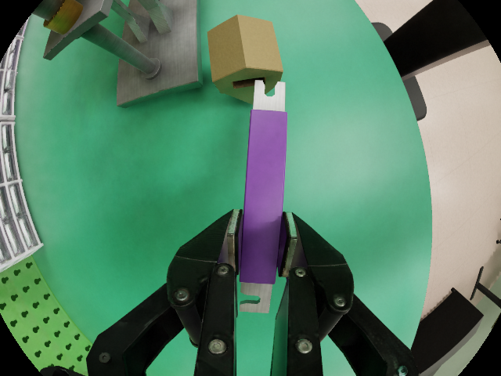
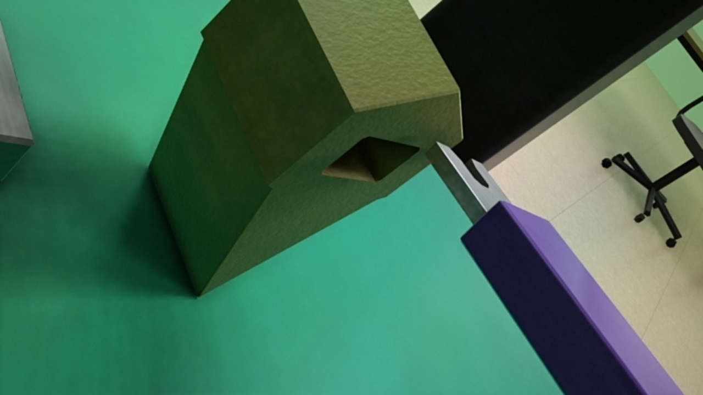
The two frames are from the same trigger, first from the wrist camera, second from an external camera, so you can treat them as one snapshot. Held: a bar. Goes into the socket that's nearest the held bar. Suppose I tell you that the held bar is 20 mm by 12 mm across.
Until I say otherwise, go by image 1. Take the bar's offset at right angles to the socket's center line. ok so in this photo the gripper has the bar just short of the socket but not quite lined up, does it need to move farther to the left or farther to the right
farther to the left
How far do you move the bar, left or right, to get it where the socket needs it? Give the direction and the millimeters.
13 mm left
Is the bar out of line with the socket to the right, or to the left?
right
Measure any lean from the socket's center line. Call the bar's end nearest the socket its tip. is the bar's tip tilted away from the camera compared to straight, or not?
yes
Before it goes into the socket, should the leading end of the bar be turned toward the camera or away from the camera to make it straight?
toward
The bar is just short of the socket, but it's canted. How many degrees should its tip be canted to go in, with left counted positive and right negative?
+11°
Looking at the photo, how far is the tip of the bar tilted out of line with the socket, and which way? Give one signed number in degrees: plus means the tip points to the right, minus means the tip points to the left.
11°
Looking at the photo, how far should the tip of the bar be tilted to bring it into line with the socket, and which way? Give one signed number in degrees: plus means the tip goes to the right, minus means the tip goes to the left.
-11°
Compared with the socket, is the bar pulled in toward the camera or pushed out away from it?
Pulled in
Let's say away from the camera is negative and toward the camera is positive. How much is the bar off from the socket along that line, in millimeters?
+11 mm
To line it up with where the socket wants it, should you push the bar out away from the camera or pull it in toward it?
Push out
